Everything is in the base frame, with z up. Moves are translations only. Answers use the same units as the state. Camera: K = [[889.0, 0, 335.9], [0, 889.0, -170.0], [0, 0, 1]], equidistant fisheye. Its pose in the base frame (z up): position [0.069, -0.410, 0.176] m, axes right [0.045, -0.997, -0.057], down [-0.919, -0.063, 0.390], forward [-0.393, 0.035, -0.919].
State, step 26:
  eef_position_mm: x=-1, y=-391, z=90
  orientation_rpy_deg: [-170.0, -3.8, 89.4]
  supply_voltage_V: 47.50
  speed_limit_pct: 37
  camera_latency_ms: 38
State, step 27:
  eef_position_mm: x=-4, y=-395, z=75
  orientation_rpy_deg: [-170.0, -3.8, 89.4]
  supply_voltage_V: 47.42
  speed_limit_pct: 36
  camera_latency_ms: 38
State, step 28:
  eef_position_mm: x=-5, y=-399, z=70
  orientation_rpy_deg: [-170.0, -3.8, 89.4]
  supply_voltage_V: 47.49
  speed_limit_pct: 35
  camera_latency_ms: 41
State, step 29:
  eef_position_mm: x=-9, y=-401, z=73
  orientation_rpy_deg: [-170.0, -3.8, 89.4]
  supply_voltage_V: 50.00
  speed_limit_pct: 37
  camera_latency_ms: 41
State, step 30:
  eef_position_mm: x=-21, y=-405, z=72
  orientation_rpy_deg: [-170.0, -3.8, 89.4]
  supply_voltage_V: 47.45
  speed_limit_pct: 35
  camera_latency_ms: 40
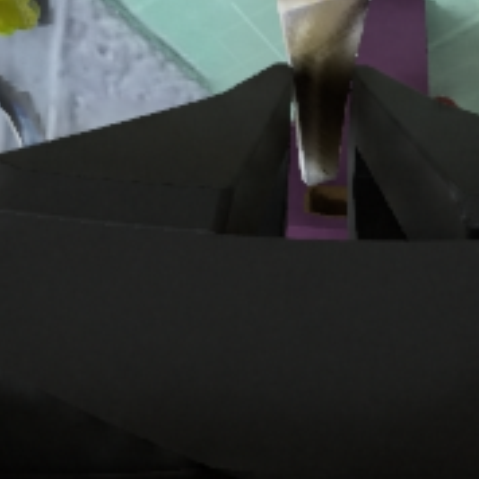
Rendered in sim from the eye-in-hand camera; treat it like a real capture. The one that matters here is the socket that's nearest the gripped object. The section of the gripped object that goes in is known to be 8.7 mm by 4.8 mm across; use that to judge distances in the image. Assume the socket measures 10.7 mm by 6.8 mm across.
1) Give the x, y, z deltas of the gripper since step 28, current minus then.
x=-16, y=-6, z=2

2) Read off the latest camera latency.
40 ms

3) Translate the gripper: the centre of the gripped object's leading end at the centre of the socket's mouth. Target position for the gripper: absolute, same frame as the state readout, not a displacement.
x=-26, y=-409, z=74
